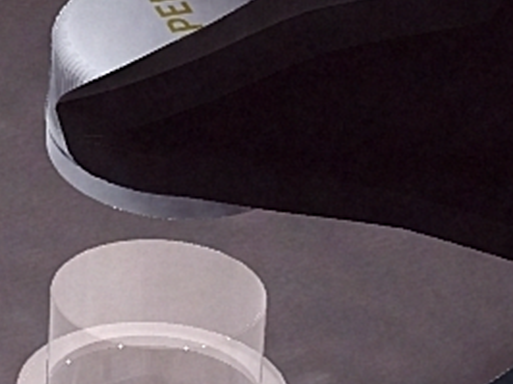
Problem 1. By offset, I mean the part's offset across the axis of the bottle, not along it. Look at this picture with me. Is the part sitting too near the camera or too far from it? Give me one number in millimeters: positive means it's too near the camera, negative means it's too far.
-7 mm
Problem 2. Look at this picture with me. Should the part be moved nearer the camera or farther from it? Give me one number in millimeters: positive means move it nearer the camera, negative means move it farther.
+7 mm
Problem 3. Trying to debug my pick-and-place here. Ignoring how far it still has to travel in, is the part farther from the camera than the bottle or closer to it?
Farther
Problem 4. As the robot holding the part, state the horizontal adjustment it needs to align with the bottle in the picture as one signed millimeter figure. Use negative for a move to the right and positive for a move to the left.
+1 mm
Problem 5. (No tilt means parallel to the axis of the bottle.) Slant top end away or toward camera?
away
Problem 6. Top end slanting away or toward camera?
toward
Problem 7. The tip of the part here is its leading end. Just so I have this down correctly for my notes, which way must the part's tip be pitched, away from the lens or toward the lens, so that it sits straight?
Toward
